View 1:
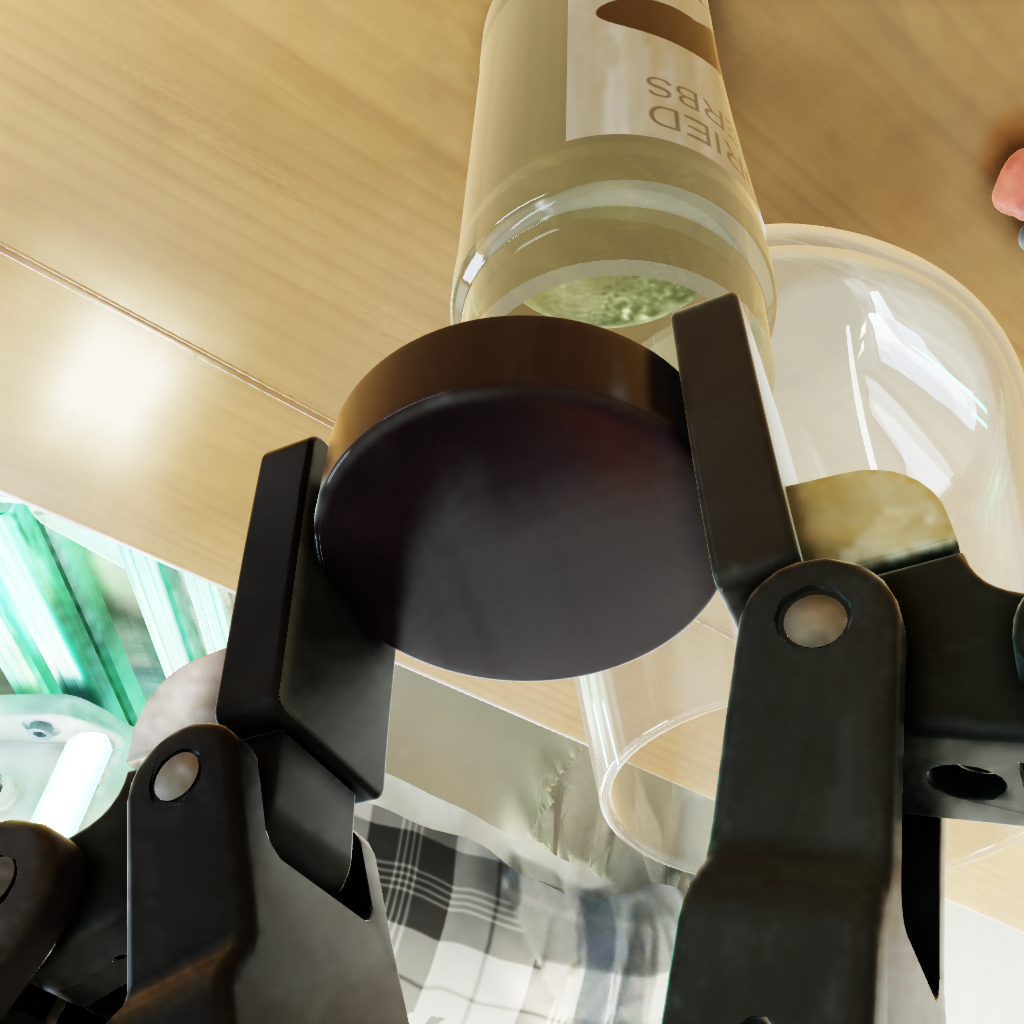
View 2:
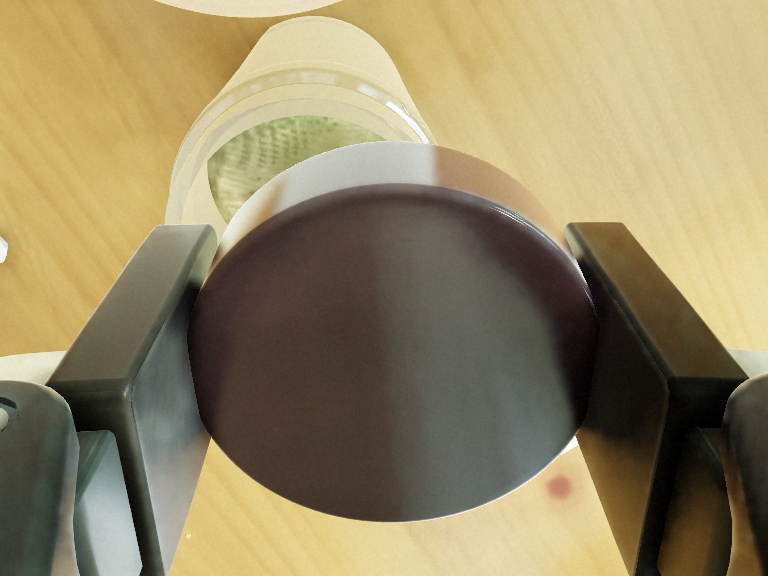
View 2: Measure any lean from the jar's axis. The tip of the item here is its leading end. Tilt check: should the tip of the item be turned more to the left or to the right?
left
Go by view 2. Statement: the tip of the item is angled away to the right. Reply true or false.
true
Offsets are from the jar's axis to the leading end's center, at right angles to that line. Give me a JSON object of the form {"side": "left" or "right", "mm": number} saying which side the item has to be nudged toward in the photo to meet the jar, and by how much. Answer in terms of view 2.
{"side": "left", "mm": 9.4}
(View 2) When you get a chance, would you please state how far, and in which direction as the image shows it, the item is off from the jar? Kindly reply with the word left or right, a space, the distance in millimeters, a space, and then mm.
right 9.4 mm
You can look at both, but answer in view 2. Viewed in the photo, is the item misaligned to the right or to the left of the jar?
Right
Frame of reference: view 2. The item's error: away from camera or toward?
Away from the camera.
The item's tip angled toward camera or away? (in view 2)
toward
